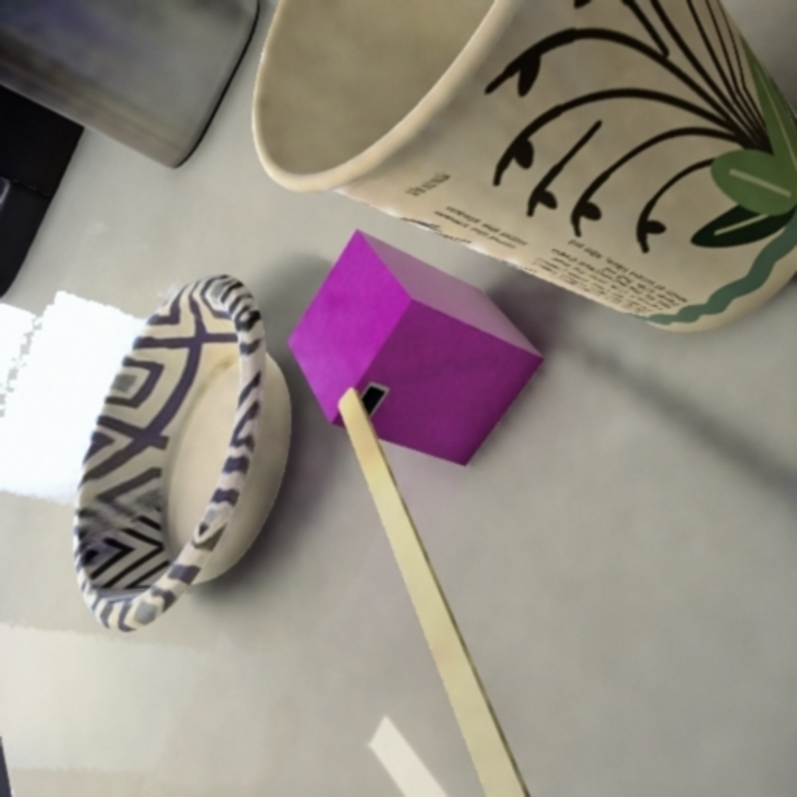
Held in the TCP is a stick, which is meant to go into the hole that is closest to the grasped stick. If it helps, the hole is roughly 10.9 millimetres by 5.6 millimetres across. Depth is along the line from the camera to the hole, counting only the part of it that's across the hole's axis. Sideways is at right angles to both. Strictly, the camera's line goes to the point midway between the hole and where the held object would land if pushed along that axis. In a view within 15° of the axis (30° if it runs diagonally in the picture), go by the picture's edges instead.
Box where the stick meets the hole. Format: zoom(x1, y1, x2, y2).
zoom(240, 330, 400, 490)
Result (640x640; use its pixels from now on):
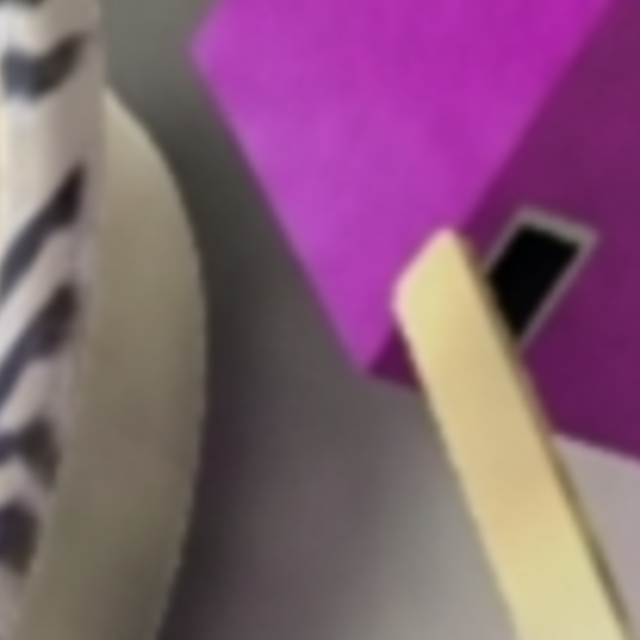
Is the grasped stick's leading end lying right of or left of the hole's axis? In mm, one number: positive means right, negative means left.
-3.7
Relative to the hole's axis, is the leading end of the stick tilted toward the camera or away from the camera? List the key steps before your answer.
Leading end at (426, 259)
30 mm back along its center line: (529, 515)
If it were straight, that would be at (586, 540)
The difference has a component of 46.5 px toward the camera
At about 11.9 px/mm, that's 46.5 / 11.9 = 3.9 mm
Its back end leans asin(3.9 / 30) = 7° that way, so its leading end points away from the camera
Final answer: away
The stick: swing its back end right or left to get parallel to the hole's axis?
right
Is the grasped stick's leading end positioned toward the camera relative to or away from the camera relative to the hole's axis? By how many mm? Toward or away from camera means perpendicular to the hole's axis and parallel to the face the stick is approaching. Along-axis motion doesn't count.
toward, 9.2 mm
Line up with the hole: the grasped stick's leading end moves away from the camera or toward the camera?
away
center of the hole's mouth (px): (511, 295)
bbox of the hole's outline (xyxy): [438, 222, 584, 367]
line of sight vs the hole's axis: 41°
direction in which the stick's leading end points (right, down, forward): [-0.25, -0.51, 0.82]
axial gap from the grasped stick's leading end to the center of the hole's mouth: 3.0 mm
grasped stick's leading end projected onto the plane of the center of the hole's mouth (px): (411, 234)
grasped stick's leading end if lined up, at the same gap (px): (526, 320)
